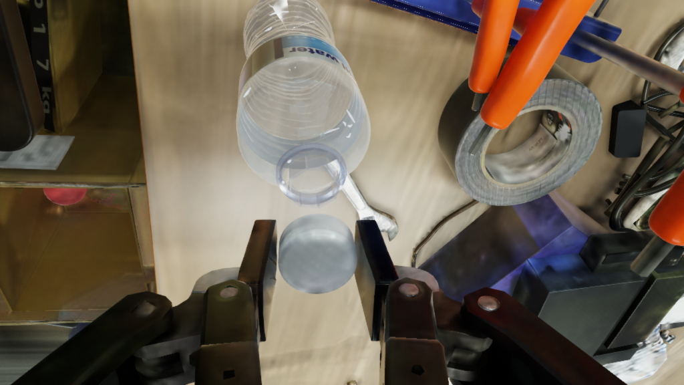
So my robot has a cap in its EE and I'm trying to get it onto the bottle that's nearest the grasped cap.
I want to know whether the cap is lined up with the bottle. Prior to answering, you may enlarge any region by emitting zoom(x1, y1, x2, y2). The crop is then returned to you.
zoom(230, 120, 390, 280)
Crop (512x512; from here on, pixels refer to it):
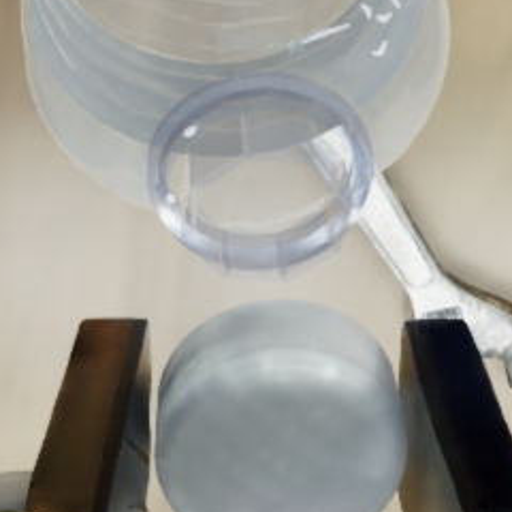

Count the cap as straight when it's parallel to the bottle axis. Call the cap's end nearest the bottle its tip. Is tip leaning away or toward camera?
away

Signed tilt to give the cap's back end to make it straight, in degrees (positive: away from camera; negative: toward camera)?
+9°

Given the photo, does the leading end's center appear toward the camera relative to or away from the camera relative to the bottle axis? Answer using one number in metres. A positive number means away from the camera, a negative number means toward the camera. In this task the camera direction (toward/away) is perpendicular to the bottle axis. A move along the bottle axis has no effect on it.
0.0022

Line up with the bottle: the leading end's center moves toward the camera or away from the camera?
toward

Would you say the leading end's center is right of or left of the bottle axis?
left

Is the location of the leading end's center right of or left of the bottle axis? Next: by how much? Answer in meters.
left, 0.0014 m

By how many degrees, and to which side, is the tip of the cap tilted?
3° to the right

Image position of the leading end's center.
(278, 402)

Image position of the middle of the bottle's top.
(266, 220)

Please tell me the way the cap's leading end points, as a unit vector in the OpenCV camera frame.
[-0.07, -0.50, 0.86]

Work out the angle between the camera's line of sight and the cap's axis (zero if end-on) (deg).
37°

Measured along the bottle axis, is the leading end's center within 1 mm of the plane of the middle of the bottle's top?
no

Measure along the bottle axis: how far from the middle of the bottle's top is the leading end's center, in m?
0.0288 m

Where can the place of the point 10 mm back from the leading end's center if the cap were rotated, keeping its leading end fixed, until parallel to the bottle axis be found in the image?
(286, 472)

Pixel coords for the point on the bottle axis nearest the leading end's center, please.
(289, 386)

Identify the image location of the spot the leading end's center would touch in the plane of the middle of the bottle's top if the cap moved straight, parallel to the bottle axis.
(257, 235)
